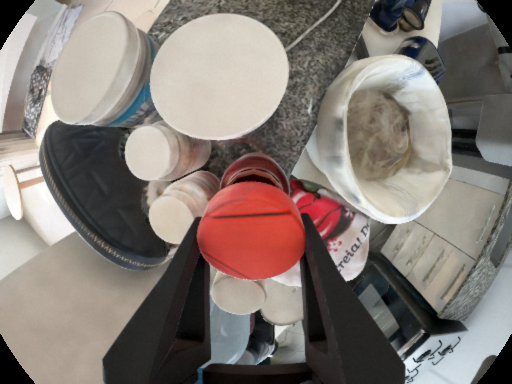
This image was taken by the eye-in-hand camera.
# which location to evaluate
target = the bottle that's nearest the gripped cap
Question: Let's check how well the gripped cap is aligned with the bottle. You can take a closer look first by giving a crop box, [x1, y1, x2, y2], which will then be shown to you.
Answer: [160, 130, 330, 300]
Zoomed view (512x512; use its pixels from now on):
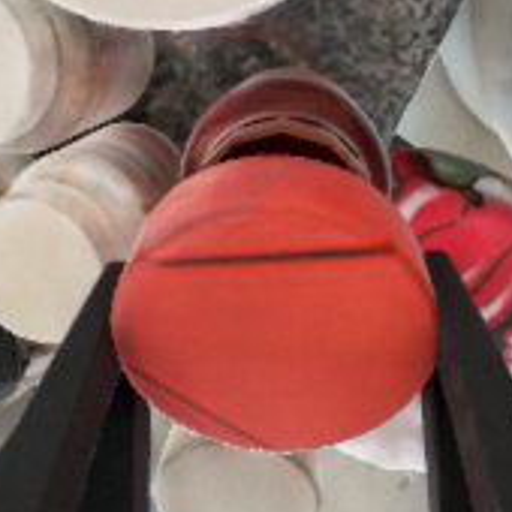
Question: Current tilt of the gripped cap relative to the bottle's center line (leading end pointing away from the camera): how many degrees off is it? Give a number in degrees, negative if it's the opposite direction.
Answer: -14
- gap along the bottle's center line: 32 mm
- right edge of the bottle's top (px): x=376, y=231
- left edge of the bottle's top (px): x=184, y=214
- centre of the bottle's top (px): x=280, y=223
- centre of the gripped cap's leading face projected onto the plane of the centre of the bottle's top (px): x=282, y=225
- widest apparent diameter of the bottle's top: 193 px
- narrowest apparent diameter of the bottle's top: 182 px
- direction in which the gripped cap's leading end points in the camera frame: [0.02, -0.47, 0.88]
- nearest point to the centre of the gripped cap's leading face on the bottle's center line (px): x=275, y=283
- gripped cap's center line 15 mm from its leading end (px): x=274, y=350
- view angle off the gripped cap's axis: 38 degrees
